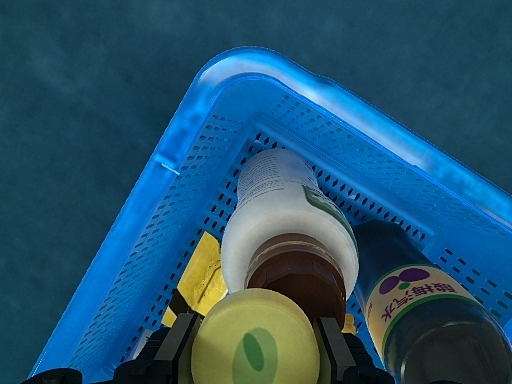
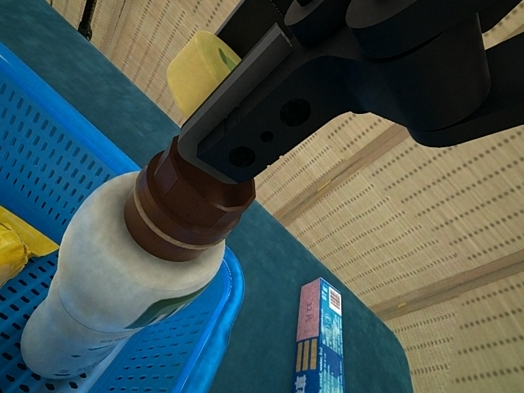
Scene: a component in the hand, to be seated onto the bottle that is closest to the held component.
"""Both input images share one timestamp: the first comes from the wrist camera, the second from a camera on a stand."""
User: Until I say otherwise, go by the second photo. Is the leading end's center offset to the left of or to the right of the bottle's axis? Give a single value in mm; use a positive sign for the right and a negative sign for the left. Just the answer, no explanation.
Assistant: -11.8
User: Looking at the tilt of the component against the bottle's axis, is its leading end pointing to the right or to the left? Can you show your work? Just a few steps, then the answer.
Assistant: Leading end at x=215, y=114
10 mm back along its center line: x=236, y=95
If it were straight, that would be at x=231, y=92
The difference has a component of 5.5 px to the right
At about 3.25 px/mm, that's 5.5 / 3.25 = 1.7 mm
Its tail end leans asin(1.7 / 10) = 10° that way, so its leading end points to the left
So: left
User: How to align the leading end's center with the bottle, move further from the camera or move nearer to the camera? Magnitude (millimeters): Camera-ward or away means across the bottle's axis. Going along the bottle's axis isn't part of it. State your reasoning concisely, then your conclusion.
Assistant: The second photo: leading end at x=215, y=114, bottle at x=217, y=169
The first photo: leading end at x=256, y=345, bottle at x=298, y=313
Let g be the gap along the axis, d the offset away from the second photo's camera, and s the offset to the right in the second photo
s ≈ -11.8 mm
In the second photo it looks 13.7 mm out along the axis: 0.81 g + 0.59 d + 0.05 s = 13.7
In the first photo it looks -15.9 mm across the axis (right is positive): -0.85 d + 0.53 s = -15.9
Solving: g = 9.4 mm, d = 11.3 mm
So: nearer, 11.3 mm
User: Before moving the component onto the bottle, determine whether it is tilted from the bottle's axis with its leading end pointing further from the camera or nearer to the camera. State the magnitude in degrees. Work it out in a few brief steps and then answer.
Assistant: If it were straight, the component would be seen about 63° from end-on
It's seen about 68° from end-on
Its tail end leans 68 - 63 = 5° further from the camera, so its leading end points nearer to the camera
So: nearer, 5 degrees
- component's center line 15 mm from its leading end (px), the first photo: x=254, y=364
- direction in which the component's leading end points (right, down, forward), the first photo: [0.03, -0.03, 1.00]
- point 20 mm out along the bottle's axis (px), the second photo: x=253, y=128
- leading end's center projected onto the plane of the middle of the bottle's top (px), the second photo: x=201, y=133
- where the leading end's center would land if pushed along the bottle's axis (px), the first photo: x=256, y=330
